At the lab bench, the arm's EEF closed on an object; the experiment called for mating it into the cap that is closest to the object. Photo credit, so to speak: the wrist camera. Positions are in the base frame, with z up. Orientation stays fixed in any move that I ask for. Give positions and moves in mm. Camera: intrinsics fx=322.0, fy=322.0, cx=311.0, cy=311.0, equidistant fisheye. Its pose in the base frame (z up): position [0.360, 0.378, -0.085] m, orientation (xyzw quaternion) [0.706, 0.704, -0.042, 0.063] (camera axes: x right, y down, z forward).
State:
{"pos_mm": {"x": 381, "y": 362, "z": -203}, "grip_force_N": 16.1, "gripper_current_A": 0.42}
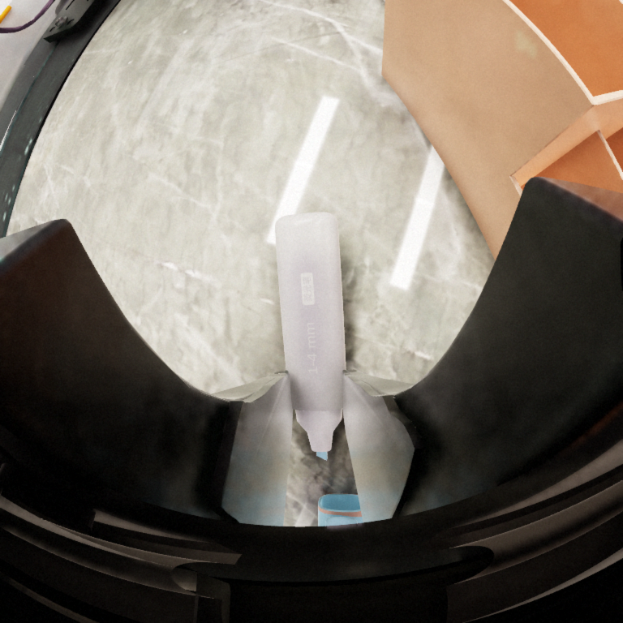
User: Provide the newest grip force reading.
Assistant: 16.1 N
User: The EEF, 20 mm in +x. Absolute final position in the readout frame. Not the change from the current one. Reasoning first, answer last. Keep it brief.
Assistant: Now at {"x": 381, "y": 362, "z": -203}
Move by {"x": 20, "y": 0, "z": 0}
x: 381 + 20 = 401
y: 362 + 0 = 362
z: -203 + 0 = -203
So: {"x": 401, "y": 362, "z": -203}
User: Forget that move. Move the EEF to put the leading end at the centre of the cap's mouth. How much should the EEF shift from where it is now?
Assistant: {"x": 24, "y": 9, "z": -1}
